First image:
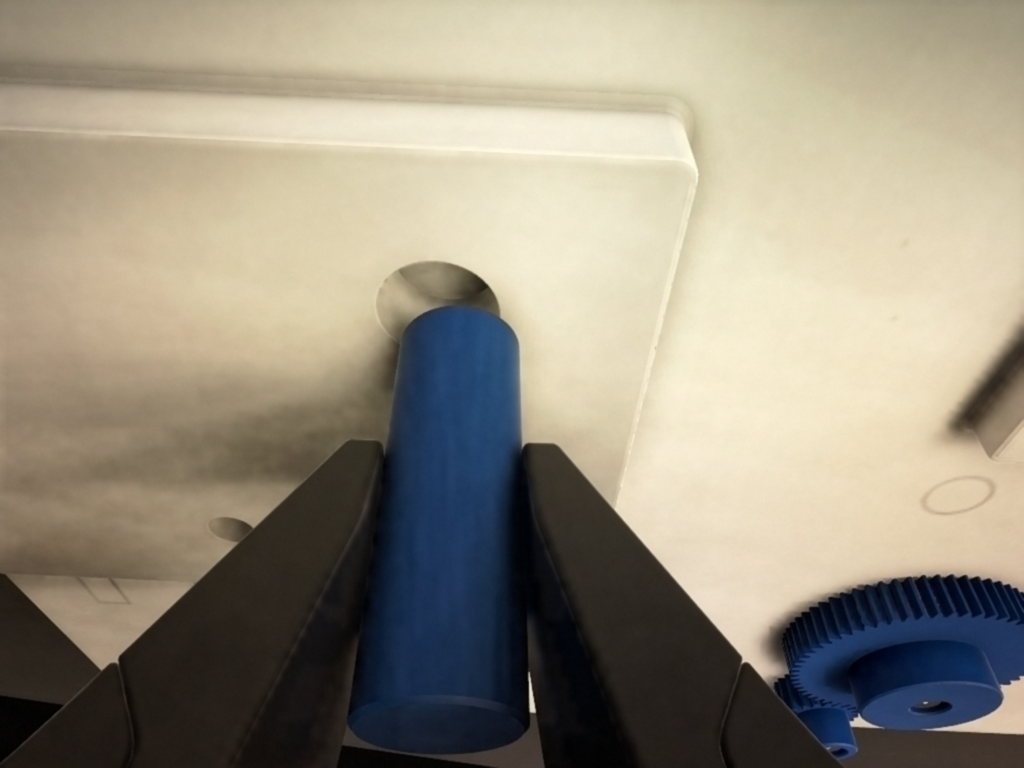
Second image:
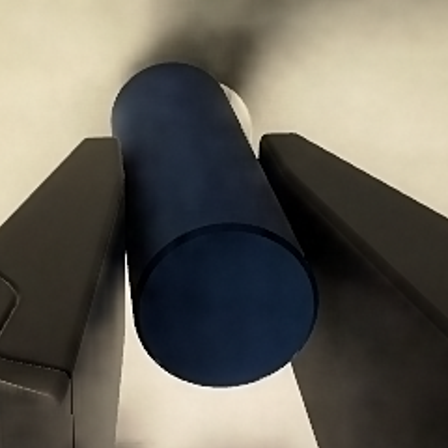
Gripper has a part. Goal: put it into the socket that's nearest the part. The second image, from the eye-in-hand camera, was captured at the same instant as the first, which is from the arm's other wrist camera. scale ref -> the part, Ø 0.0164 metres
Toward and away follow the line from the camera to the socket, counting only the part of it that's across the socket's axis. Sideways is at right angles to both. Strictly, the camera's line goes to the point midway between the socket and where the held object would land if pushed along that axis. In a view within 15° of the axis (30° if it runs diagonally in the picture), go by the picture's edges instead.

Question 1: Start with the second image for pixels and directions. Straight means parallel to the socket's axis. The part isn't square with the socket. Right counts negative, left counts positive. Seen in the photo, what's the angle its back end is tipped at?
1.8°
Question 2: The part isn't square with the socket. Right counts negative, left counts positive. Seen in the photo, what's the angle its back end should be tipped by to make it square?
-1.8°
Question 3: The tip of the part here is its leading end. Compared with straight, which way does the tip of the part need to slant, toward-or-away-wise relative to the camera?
Toward the camera
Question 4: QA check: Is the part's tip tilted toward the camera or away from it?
The tip is tilted 2.7° away from the camera.
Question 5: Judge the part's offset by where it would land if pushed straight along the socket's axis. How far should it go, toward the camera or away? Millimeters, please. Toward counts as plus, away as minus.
-5 mm
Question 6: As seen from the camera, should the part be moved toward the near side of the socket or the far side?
far
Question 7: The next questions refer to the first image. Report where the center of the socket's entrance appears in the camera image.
(437,312)
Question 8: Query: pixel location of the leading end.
(460,347)
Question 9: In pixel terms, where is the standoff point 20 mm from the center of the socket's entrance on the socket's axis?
(419,422)
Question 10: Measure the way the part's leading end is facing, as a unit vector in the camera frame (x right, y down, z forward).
[-0.01, -0.74, 0.67]
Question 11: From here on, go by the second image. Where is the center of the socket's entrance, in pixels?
(191,134)
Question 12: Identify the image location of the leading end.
(170,118)
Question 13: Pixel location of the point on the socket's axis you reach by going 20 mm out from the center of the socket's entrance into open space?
(219,198)
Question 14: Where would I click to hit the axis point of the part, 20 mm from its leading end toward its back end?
(187,177)
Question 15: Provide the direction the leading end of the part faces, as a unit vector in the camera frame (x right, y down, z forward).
[-0.02, -0.29, 0.96]
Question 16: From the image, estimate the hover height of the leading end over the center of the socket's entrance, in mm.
3
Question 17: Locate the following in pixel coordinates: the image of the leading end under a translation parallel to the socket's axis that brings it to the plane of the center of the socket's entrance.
(167,111)
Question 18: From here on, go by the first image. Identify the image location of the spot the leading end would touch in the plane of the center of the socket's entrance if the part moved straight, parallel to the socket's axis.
(461,334)
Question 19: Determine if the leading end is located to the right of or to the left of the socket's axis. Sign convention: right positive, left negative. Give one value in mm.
4
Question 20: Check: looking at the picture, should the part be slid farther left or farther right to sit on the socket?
Farther left
